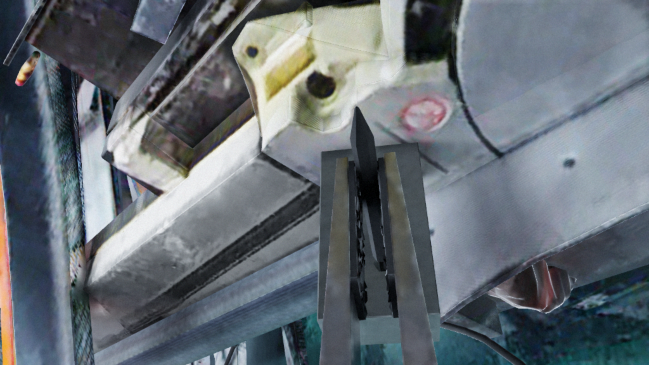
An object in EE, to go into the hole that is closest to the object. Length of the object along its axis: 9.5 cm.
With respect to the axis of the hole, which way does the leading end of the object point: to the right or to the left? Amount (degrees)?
0 degrees
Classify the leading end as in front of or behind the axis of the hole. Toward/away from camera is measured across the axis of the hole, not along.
in front
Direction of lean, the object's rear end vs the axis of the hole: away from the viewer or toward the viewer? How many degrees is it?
1 degree toward
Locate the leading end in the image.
(381, 255)
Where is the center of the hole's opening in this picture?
(383, 262)
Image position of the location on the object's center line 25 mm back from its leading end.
(376, 226)
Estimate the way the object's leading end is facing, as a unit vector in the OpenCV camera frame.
[0.17, 0.58, 0.79]
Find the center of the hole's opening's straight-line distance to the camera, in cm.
24.8 cm
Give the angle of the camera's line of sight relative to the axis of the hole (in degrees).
28
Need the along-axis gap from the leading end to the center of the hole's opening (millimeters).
13.3
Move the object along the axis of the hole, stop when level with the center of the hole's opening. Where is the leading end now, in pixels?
(383, 269)
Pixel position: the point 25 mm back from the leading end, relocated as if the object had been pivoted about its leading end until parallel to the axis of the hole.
(376, 225)
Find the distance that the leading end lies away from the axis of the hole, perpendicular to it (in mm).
3.4
